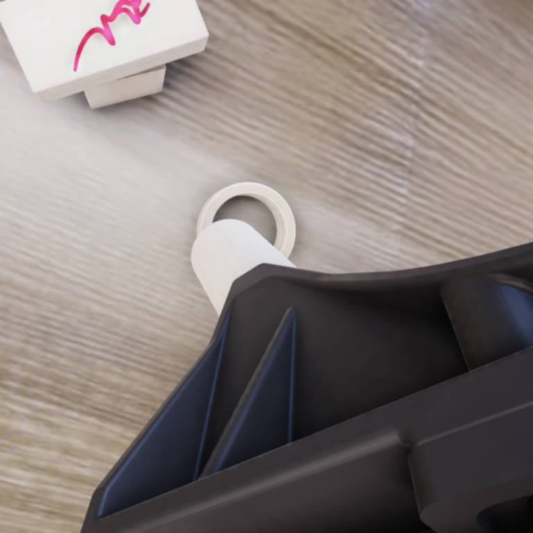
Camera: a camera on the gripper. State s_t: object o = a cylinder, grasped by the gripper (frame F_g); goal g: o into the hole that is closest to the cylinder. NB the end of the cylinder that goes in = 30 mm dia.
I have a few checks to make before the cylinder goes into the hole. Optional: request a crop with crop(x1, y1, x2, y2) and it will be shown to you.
crop(120, 150, 350, 380)
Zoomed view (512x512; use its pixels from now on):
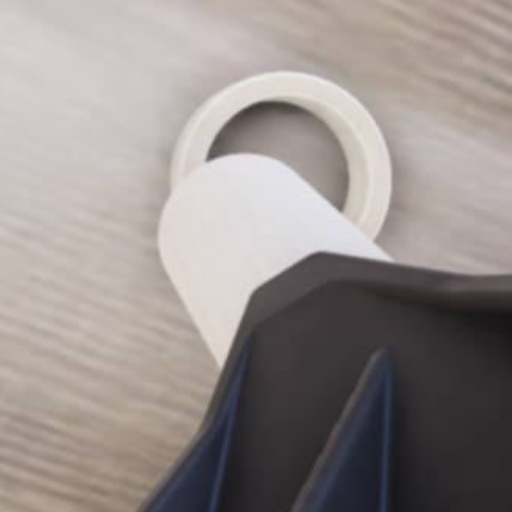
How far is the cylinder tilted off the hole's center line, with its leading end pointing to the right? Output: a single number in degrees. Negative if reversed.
-5
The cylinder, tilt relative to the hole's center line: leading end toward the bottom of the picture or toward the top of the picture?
Up
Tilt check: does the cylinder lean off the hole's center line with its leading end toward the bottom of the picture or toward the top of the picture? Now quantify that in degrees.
Up, 15 degrees
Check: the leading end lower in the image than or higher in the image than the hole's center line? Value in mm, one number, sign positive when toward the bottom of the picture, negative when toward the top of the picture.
9
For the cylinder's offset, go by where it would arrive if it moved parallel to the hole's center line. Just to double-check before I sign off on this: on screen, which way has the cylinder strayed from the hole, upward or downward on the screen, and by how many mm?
Downward, 9 mm
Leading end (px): (239, 232)
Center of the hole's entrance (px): (288, 180)
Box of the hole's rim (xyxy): [202, 94, 371, 266]
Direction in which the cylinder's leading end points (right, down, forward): [-0.33, -0.35, 0.88]
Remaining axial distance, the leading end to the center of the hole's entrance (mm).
Hard to tell when looking along the axis: about 0 to 18 mm. A side view would help.
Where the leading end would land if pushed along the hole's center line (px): (231, 229)
